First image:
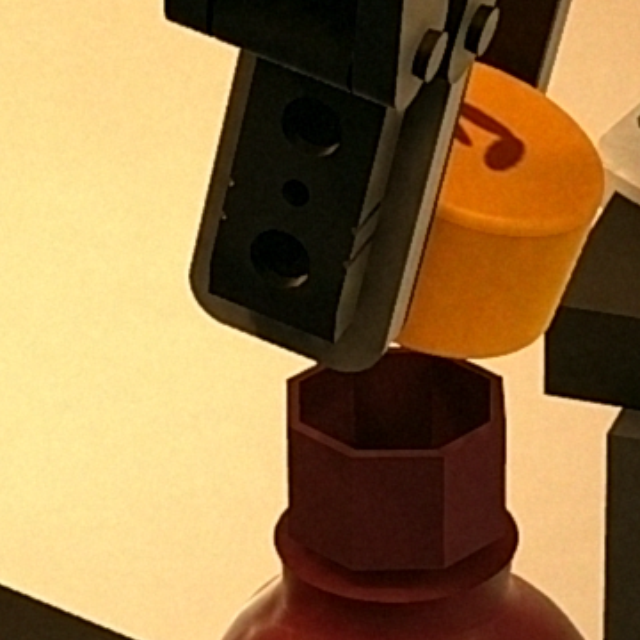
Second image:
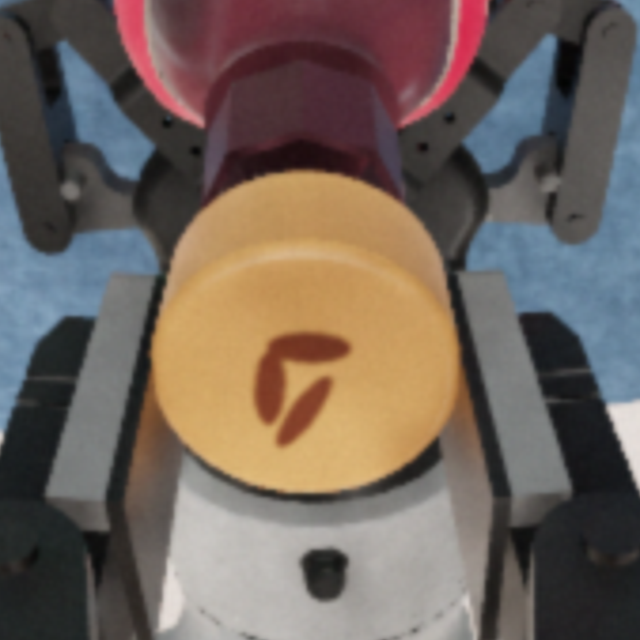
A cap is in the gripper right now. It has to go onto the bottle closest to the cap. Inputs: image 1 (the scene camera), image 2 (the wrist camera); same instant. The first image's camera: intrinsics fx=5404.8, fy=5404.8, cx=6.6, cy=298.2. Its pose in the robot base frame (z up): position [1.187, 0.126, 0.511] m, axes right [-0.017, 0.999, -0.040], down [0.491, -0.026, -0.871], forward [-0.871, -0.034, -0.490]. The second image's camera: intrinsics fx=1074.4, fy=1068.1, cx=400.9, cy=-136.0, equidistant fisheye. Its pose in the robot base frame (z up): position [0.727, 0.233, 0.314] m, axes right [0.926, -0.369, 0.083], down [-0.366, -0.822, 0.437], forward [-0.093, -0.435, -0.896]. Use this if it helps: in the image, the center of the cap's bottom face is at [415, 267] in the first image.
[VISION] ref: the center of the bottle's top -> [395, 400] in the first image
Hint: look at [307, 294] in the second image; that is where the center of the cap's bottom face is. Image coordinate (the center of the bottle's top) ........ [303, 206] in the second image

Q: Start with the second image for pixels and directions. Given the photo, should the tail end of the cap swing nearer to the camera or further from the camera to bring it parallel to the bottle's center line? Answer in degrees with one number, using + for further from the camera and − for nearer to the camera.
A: +20
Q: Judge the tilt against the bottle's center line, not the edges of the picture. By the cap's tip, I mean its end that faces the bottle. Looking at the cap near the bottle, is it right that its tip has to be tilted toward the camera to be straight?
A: Yes
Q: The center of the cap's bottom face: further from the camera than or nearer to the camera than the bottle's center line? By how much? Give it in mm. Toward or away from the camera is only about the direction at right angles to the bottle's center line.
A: Nearer, 2.5 mm
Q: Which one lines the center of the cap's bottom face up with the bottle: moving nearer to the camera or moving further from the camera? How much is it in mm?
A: Further, 2.5 mm
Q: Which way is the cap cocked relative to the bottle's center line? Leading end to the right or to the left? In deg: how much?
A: Right, 1°
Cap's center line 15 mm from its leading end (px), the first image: [464, 155]
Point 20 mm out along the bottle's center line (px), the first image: [394, 236]
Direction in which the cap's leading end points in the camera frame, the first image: [-0.29, 0.76, 0.58]
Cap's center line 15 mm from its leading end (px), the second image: [305, 365]
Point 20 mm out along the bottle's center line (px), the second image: [305, 330]
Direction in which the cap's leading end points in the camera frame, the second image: [-0.07, -0.09, 0.99]
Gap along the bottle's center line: 16.9 mm
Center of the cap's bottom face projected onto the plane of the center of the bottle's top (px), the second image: [305, 191]
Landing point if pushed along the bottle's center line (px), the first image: [416, 405]
